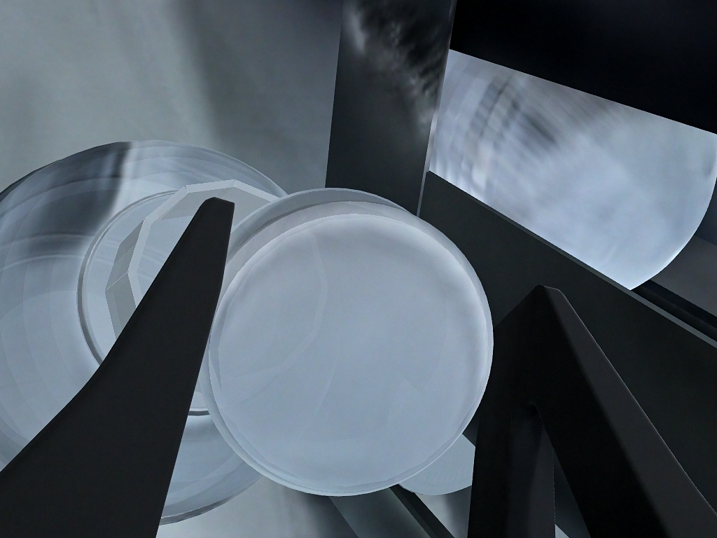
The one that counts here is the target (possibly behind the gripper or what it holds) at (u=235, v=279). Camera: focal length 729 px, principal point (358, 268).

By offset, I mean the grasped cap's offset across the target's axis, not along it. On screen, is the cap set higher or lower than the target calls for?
lower
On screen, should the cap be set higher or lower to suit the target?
higher
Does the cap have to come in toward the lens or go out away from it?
in
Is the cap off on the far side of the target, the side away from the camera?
Yes
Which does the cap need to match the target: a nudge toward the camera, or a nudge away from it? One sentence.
It needs a nudge toward the camera.
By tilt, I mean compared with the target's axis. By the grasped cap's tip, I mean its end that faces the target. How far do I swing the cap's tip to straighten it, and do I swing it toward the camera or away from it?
24°, toward the camera
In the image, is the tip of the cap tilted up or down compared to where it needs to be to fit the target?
up
